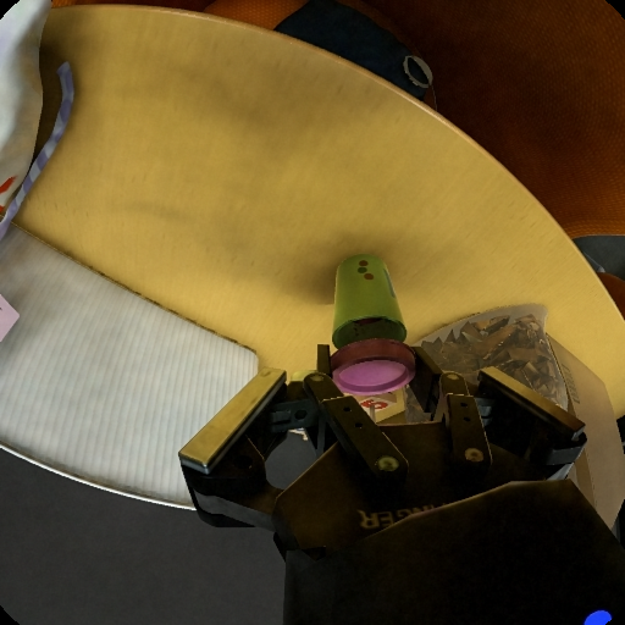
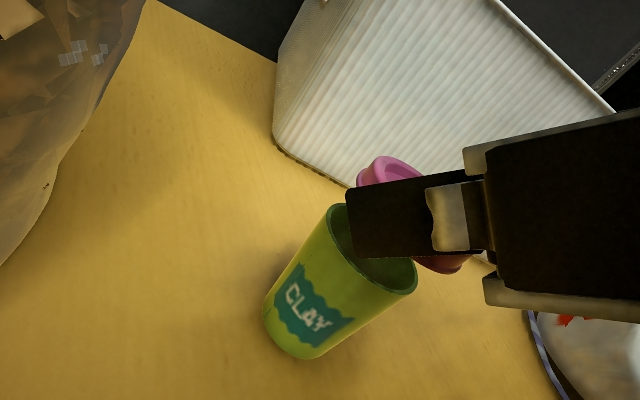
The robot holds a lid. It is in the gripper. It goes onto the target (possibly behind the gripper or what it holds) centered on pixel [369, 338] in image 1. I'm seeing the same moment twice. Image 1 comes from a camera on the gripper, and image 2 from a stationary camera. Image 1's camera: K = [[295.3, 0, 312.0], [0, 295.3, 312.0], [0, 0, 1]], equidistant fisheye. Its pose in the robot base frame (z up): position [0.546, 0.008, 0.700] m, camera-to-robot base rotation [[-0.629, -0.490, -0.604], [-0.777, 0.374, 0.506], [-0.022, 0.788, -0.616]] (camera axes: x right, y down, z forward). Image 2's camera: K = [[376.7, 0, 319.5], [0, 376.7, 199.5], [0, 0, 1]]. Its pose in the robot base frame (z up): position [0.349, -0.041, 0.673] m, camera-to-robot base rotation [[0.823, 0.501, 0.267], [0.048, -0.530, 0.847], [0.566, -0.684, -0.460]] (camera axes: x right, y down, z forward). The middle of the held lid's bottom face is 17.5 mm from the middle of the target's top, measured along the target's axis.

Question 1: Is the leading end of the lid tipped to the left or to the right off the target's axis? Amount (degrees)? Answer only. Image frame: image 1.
1 deg left
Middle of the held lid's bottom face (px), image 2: x=408, y=218
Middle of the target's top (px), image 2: x=373, y=244
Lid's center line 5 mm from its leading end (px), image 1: x=372, y=371
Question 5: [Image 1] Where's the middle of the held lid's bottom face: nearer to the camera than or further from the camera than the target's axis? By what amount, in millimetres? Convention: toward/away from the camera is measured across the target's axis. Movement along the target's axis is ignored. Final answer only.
2.1 mm nearer
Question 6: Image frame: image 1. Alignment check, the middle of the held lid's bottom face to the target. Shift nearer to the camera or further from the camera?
Further
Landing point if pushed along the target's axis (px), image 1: x=369, y=336
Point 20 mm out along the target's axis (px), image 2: x=408, y=209
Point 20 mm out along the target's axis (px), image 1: x=372, y=368
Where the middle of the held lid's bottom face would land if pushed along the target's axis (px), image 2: x=377, y=248
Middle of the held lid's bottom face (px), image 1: x=371, y=363
